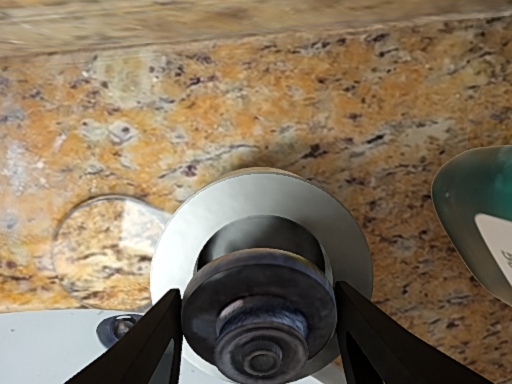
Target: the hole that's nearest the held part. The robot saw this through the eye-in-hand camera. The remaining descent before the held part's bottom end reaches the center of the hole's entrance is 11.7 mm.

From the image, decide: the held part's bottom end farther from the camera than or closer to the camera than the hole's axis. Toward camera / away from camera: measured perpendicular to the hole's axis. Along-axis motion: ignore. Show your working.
Leading end at [258, 309], hole at [262, 283]
Gap along the axis ≈ 11.7 mm
Pushed straight in, it lands at [257, 294]
Its miss has a component of 10.5 px farther from the camera
Scale that way ≈ 2.66 px/mm
Offset = 10.5 / 2.66 = 3.9 mm
Final answer: Farther

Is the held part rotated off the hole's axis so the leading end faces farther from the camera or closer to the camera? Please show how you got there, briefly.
If it were straight, the held part would be seen about 26° from end-on
It's seen about 47° from end-on
Its tail end leans 47 - 26 = 21° farther from the camera, so its leading end points closer to the camera
Final answer: Closer
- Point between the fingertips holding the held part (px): [258, 299]
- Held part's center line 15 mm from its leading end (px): [260, 349]
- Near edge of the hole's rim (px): [256, 214]
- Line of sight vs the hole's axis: 22°
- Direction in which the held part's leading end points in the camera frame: [-0.03, -0.46, 0.89]
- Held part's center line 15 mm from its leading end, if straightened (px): [260, 334]
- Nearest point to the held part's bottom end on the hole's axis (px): [264, 297]
